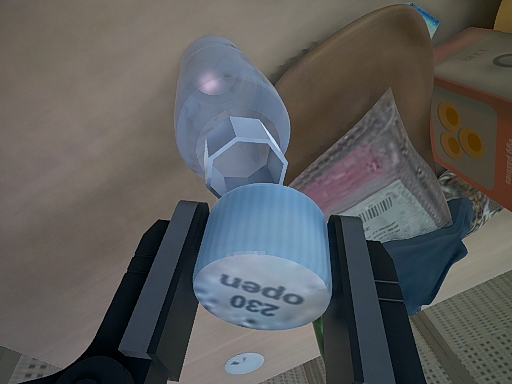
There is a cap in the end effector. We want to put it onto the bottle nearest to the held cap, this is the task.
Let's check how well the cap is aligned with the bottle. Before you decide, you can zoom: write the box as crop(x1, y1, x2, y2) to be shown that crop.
crop(120, 40, 360, 280)
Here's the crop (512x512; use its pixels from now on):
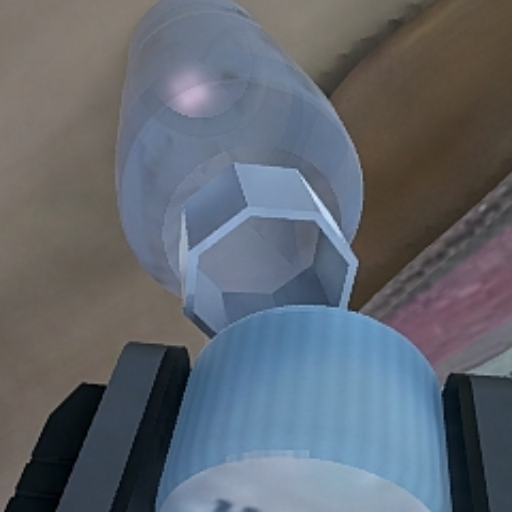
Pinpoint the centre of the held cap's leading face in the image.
(313, 401)
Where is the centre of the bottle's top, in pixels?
(271, 287)
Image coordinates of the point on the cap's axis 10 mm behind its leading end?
(307, 459)
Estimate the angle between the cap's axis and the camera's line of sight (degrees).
46
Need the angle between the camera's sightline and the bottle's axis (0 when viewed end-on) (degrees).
32
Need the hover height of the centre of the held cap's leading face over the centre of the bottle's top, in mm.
21
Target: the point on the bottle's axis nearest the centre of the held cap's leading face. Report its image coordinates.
(297, 368)
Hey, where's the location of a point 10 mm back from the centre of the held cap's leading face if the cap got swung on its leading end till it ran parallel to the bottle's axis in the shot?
(331, 454)
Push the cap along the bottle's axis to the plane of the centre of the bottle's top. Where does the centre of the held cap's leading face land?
(285, 318)
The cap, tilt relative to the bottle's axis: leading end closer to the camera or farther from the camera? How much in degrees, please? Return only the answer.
0 degrees
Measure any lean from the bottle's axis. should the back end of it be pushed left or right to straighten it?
right
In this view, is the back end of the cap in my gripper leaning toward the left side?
Yes
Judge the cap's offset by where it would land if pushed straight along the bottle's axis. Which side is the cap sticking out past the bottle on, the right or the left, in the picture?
right
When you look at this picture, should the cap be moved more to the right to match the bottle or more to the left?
left
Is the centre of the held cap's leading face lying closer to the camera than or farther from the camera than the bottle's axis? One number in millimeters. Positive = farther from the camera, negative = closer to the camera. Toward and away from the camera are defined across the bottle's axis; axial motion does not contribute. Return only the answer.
6
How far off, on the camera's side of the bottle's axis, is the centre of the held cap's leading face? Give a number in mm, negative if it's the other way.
-6
